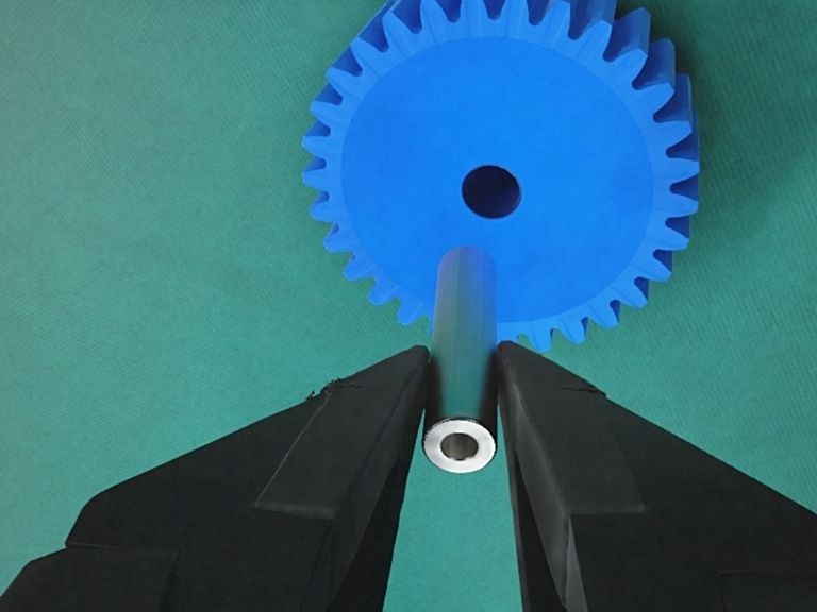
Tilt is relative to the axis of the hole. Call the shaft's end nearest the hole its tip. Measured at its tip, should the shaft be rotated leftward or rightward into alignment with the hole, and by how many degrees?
Rightward, 9°

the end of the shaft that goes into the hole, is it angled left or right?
left

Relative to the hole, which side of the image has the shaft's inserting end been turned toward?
Left

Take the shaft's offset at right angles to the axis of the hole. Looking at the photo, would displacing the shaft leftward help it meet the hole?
Yes

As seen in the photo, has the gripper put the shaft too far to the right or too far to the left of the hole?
It has put it too far to the right.

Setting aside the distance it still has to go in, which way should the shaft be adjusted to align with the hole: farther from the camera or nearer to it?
Farther

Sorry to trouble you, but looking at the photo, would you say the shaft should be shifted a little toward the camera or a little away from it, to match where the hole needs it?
away

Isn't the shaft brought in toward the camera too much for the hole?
Yes
